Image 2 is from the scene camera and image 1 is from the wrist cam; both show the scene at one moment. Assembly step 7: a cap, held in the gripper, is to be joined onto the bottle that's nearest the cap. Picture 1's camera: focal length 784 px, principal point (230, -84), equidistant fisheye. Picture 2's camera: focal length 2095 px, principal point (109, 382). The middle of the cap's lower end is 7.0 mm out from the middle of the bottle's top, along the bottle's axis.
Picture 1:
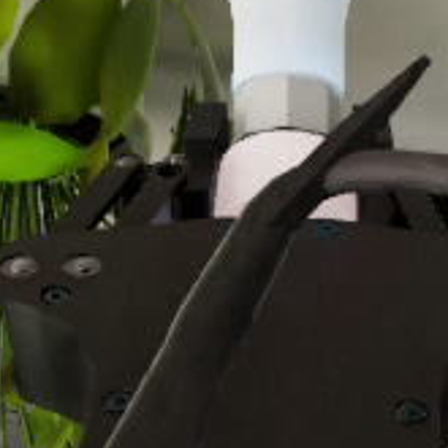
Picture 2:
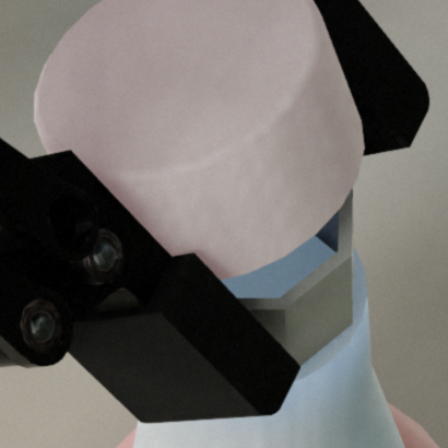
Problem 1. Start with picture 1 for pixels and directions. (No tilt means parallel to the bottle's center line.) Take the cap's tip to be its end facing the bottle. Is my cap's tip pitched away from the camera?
Yes.
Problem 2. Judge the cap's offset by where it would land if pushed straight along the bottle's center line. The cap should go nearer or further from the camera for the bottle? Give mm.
Further, 2 mm.
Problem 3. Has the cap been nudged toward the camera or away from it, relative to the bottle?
Toward it
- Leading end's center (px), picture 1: (287, 174)
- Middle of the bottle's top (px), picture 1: (286, 148)
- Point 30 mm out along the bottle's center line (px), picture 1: (283, 275)
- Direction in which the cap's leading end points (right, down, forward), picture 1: [0.08, -0.56, 0.82]
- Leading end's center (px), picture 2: (222, 170)
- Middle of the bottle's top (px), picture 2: (242, 218)
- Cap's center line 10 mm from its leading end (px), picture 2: (192, 103)
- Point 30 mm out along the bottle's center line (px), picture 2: (225, 27)
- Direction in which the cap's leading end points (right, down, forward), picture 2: [0.34, 0.59, 0.73]
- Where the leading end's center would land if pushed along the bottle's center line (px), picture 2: (226, 211)
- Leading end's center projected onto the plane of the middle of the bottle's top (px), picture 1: (288, 145)
